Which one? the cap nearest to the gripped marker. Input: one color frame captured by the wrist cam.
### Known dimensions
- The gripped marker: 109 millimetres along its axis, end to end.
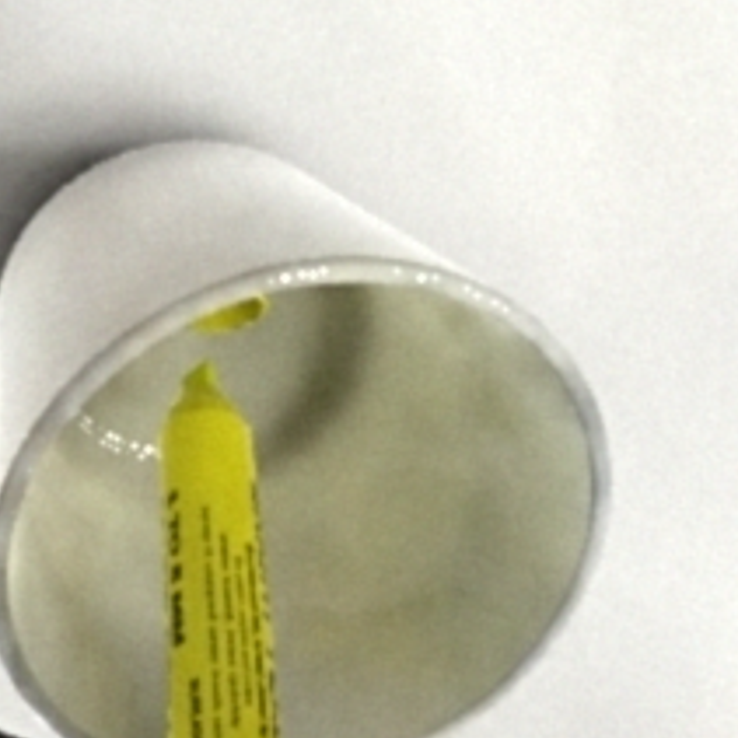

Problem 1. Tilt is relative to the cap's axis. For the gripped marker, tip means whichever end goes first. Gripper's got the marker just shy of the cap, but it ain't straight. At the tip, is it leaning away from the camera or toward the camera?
Away

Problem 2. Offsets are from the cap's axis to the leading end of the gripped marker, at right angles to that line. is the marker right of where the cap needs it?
no

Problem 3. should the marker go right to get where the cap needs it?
yes

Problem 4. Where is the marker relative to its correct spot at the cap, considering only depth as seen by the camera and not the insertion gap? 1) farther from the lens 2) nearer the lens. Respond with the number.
1

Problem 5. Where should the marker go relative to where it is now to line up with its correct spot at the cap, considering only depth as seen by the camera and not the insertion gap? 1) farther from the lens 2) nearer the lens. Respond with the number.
2

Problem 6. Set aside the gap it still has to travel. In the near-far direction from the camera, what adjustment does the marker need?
Move it nearer the camera.

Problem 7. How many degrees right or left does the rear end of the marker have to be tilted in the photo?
4° right.

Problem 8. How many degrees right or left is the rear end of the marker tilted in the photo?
4° left.
